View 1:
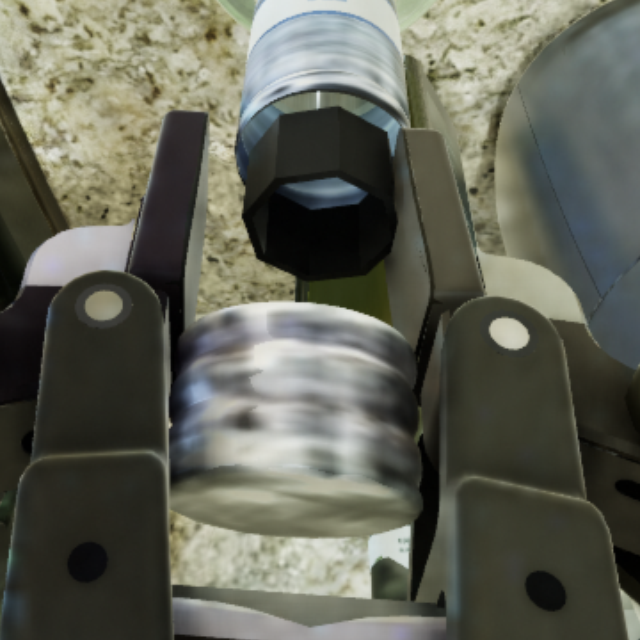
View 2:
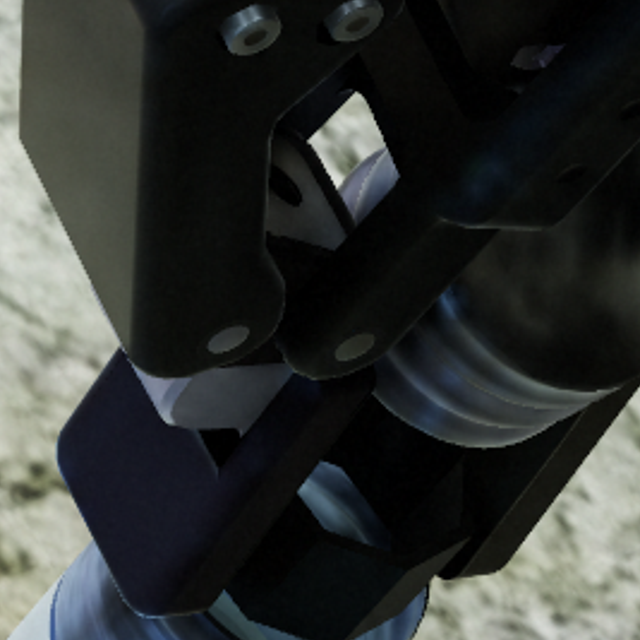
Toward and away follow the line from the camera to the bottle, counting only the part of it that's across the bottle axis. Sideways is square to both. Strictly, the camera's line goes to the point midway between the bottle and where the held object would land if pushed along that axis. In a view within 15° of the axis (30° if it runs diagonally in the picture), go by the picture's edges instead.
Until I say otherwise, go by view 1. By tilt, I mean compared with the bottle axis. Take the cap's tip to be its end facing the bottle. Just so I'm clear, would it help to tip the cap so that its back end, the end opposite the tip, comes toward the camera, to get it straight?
Yes
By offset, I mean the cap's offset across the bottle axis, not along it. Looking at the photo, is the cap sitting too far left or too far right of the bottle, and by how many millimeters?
Too far left, 3.3 mm
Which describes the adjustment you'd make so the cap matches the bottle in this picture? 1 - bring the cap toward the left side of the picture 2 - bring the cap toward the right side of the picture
2
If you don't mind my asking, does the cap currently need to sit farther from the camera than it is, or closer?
farther
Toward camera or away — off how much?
3.1 mm toward the camera.
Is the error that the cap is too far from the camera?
No
